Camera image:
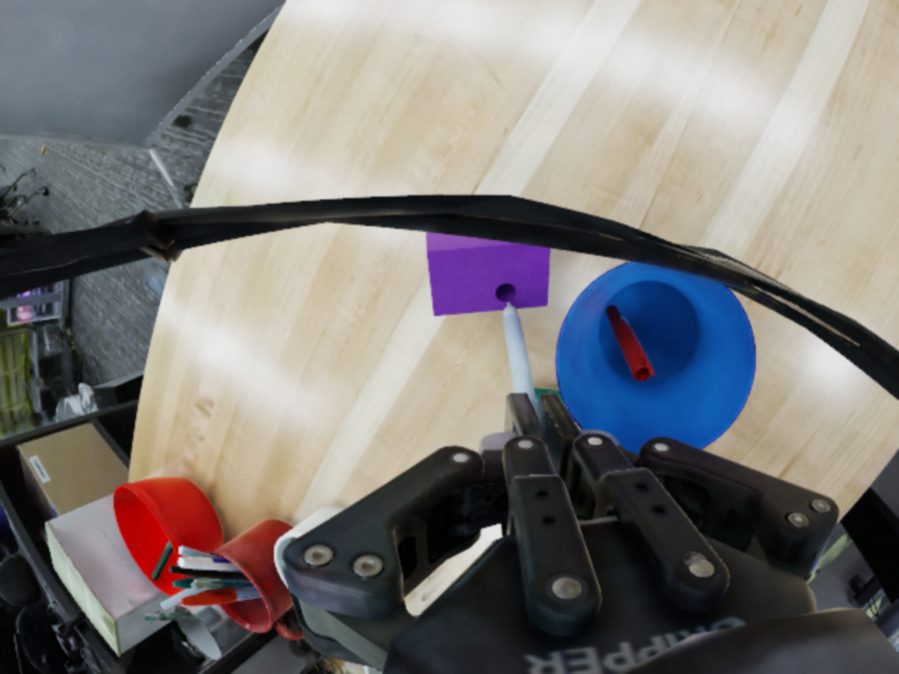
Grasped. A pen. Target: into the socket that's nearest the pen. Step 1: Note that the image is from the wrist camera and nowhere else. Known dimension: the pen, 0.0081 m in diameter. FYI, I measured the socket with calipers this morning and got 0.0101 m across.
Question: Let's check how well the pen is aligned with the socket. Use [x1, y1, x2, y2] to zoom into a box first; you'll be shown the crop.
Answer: [430, 260, 580, 410]
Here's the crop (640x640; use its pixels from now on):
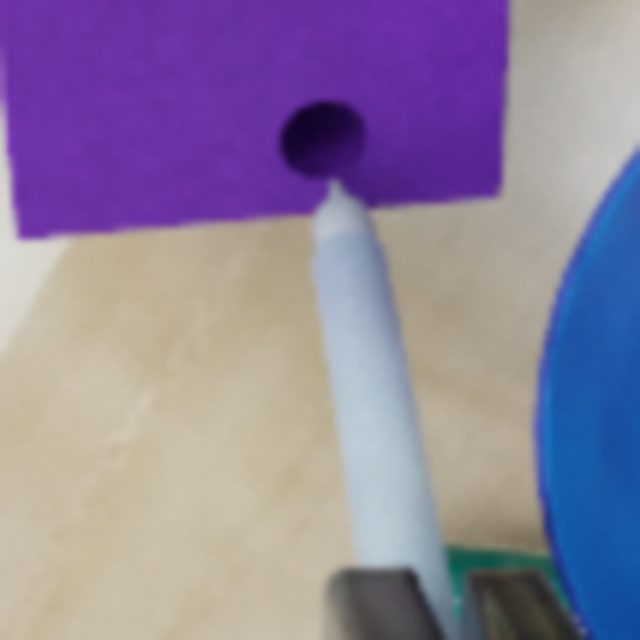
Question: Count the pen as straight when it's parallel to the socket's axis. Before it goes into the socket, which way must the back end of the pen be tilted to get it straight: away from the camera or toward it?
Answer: The back end must be tilted 5° toward the camera.
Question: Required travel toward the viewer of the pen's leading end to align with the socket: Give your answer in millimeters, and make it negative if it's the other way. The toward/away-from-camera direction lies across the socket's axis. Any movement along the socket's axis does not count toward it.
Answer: 4.9
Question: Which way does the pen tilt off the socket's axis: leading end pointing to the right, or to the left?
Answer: right
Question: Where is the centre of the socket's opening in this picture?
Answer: [323, 140]
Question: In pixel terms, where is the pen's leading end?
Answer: [335, 180]
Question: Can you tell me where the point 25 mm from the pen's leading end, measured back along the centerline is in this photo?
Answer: [361, 328]
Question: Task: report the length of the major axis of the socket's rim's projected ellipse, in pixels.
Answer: 90
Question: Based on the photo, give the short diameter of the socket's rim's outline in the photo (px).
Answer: 75
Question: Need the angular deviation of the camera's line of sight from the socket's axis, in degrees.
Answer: 32
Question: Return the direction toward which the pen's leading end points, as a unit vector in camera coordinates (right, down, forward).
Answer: [-0.01, -0.67, 0.74]
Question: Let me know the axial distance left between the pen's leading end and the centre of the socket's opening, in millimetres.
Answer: 1.2
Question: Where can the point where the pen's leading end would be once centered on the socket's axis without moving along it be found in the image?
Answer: [324, 145]
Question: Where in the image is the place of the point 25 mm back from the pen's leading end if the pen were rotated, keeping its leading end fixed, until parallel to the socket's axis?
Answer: [374, 309]
